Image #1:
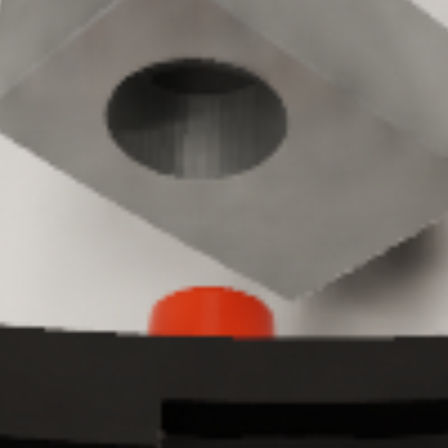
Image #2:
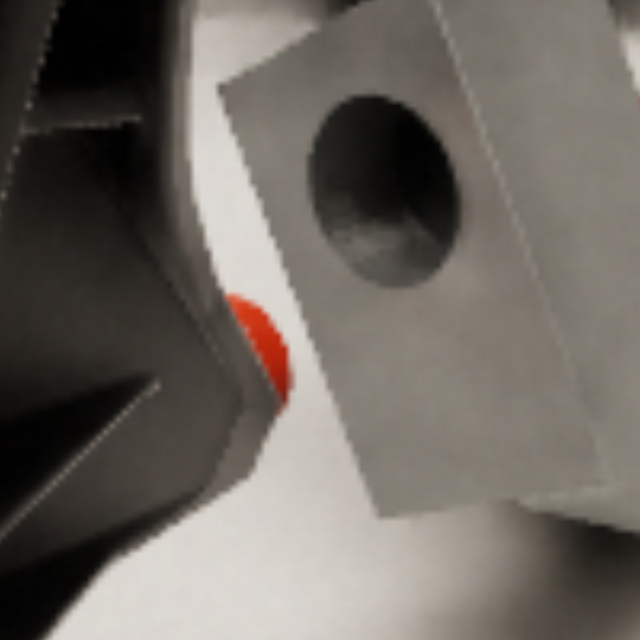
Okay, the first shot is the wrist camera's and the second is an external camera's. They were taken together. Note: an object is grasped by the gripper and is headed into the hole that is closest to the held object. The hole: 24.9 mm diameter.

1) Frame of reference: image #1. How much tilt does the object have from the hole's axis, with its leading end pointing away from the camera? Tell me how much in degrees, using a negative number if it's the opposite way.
0

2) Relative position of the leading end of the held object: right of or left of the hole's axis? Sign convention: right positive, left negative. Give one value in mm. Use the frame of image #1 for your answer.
3.3

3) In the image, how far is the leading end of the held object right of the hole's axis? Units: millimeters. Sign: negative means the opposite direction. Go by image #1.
3.3

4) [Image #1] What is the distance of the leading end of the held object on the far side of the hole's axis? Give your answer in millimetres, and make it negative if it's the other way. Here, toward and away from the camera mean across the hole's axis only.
16.1

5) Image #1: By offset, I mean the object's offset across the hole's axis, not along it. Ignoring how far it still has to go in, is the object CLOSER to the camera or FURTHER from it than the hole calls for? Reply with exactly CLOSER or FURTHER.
FURTHER
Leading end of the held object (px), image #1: (212, 319)
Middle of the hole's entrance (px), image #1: (196, 122)
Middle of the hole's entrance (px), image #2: (380, 193)
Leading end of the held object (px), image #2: (244, 358)
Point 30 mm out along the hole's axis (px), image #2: (206, 254)
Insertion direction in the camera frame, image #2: [0.73, -0.30, 0.62]
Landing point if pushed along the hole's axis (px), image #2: (364, 308)
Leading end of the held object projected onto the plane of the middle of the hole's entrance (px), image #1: (216, 196)
